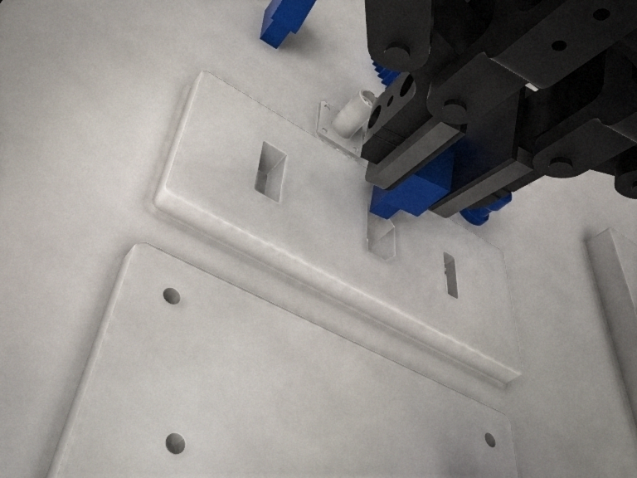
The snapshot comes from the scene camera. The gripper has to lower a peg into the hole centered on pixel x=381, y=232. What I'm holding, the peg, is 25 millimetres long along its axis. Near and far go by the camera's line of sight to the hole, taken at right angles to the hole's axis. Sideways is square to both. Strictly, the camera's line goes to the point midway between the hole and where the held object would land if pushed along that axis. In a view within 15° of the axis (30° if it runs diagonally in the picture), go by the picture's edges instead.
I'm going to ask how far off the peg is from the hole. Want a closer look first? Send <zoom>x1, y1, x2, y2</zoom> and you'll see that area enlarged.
<zoom>280, 130, 440, 290</zoom>
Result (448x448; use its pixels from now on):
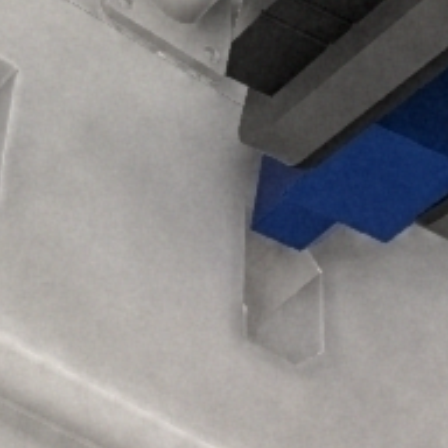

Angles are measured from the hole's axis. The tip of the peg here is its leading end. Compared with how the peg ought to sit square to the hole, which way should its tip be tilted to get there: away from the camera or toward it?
Toward it

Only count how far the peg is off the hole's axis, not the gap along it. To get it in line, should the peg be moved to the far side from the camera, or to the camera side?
To the camera side, 9.0 mm.

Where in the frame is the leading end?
(294, 178)

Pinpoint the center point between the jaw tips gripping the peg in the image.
(403, 84)

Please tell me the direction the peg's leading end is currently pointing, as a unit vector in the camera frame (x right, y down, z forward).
[-0.44, 0.39, 0.81]

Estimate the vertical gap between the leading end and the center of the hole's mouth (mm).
3.9 mm

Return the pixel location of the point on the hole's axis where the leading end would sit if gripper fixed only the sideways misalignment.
(309, 267)

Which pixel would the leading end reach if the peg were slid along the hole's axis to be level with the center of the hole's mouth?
(270, 199)
